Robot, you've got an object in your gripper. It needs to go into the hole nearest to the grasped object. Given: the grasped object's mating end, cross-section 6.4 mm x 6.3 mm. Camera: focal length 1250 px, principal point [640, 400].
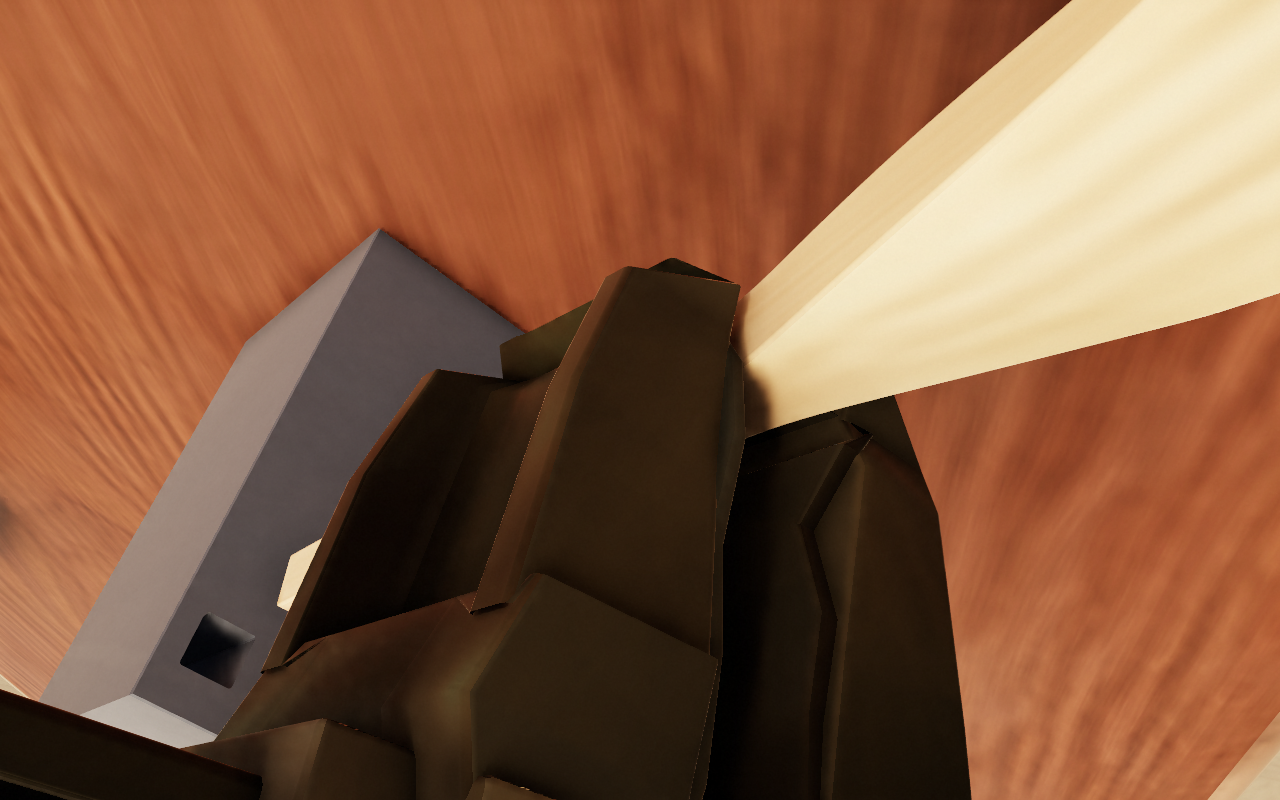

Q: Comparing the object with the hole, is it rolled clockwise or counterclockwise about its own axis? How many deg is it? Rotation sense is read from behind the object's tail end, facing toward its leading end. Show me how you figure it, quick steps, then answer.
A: Across its leading end, its midline runs from [301, 617] to [316, 564]
Matched to the hole, that would run from [297, 615] to [320, 566]
So it's rolled about 9° counterclockwise
Answer: counterclockwise, 9°

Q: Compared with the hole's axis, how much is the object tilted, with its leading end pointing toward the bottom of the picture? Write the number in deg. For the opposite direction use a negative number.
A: 1

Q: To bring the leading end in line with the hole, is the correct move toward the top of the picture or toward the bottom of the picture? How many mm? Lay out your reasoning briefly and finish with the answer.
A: Leading end at [309, 590], hole at [218, 649]
Gap along the axis ≈ 26.8 mm
Pushed straight in, it lands at [213, 633]
Its miss has a component of 17.4 px toward the top of the picture
Scale that way ≈ 8.31 px/mm
Offset = 17.4 / 8.31 = 2.1 mm
Answer: down, 2.1 mm

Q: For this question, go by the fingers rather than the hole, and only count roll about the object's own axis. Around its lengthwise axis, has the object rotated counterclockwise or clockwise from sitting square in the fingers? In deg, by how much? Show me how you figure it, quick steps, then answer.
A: Across its leading end, its midline runs from [301, 617] to [316, 564]
Square in the fingers, that would run from [300, 616] to [317, 565]
So it's rolled about 2° counterclockwise
Answer: counterclockwise, 2°

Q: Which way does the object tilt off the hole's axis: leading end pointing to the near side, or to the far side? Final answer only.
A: near side

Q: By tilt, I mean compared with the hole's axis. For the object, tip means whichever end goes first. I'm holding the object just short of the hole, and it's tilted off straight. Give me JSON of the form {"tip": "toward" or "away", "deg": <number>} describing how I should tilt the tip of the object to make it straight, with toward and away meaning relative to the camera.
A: {"tip": "away", "deg": 2}
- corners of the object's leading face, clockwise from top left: [289, 554], [342, 574], [328, 626], [274, 607]
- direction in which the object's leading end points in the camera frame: [-0.64, 0.32, 0.70]
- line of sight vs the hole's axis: 22°
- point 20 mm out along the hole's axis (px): [287, 621]
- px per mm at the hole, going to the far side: 8.2
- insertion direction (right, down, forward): [-0.62, 0.30, 0.72]
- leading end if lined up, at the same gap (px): [314, 609]
